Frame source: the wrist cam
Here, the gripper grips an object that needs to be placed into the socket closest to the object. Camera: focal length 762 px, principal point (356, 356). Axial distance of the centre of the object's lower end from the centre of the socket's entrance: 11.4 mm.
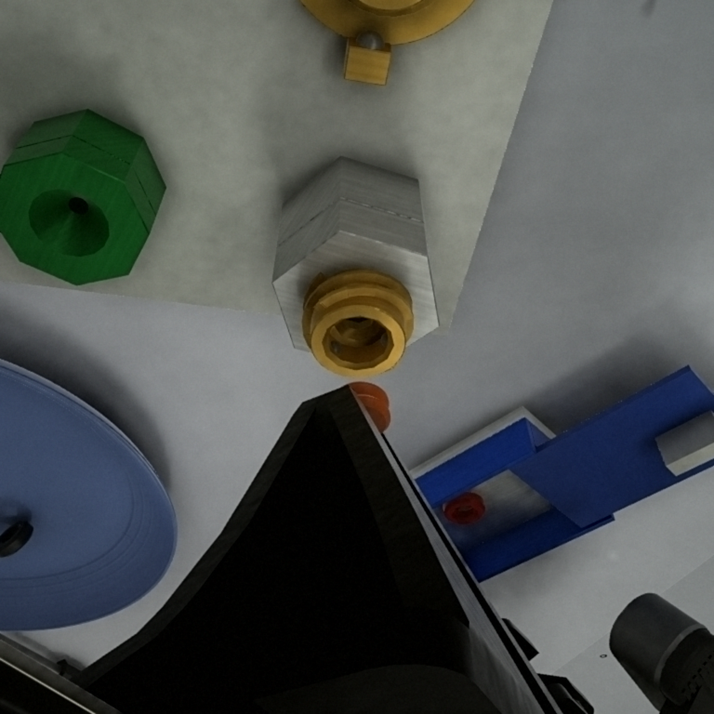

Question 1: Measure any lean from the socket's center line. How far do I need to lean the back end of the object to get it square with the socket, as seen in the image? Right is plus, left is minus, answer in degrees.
-3°
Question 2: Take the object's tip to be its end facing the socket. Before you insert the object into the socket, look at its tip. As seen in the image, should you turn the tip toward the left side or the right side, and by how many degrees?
The right side, 3 degrees
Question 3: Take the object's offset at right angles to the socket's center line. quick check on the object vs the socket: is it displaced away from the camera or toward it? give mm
away from the camera, 5.0 mm
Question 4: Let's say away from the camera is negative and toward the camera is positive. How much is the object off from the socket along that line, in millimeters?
-5.0 mm
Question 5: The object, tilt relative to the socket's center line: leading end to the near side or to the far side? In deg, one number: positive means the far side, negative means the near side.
+1
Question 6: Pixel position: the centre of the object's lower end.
(358, 399)
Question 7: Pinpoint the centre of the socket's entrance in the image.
(358, 343)
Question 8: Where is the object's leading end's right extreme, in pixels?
(388, 398)
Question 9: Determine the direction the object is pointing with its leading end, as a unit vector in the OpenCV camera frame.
[-0.05, -0.65, 0.76]
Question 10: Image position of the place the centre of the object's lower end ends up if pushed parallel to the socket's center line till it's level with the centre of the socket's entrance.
(358, 361)
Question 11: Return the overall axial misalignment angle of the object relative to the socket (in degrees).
3°
